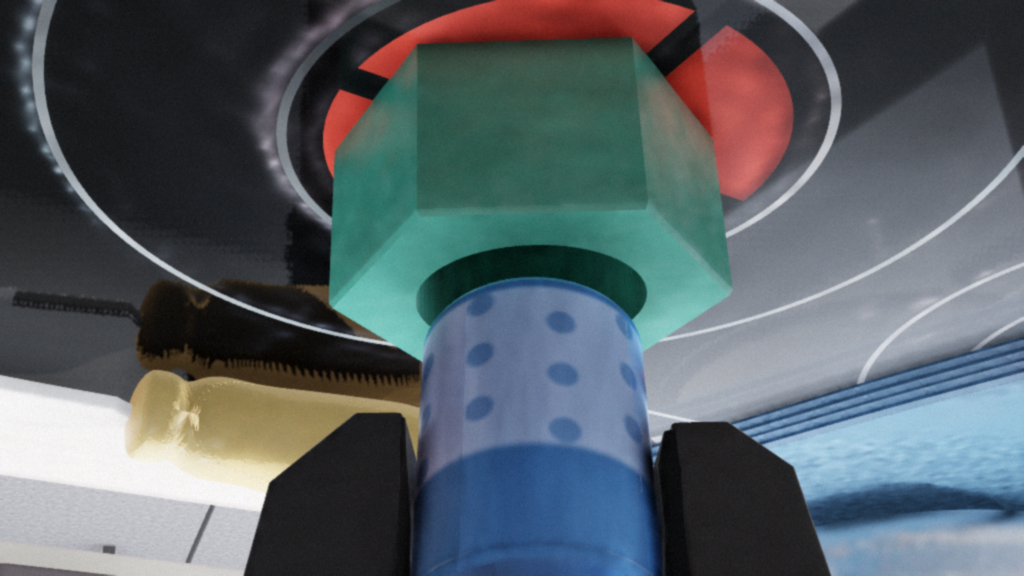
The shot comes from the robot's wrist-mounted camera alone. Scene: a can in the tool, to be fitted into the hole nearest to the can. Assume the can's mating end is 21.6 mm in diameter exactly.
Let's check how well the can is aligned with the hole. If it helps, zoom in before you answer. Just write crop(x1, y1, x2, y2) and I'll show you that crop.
crop(290, 76, 790, 576)
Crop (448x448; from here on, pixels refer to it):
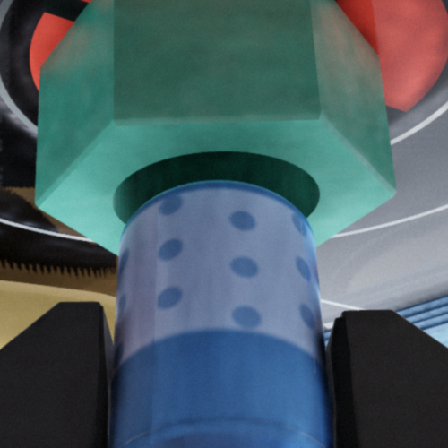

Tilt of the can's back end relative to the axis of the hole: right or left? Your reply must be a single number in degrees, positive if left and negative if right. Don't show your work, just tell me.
1.1

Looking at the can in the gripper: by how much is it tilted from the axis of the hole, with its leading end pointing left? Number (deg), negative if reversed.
-1.1

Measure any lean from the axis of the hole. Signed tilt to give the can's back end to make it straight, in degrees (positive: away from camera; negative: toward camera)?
+15.7°

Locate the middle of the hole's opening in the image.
[216, 202]

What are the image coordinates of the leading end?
[217, 242]

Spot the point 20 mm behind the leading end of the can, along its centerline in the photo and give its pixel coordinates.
[220, 397]

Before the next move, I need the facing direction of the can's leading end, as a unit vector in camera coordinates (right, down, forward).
[0.00, -0.73, 0.68]

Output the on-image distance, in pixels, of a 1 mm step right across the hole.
8.8

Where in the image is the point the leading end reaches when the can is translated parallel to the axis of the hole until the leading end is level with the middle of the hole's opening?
[215, 202]

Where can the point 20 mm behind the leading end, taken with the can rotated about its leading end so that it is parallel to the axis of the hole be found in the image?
[224, 419]

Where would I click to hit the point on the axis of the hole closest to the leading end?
[218, 242]

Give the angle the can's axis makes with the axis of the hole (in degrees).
15.7 degrees
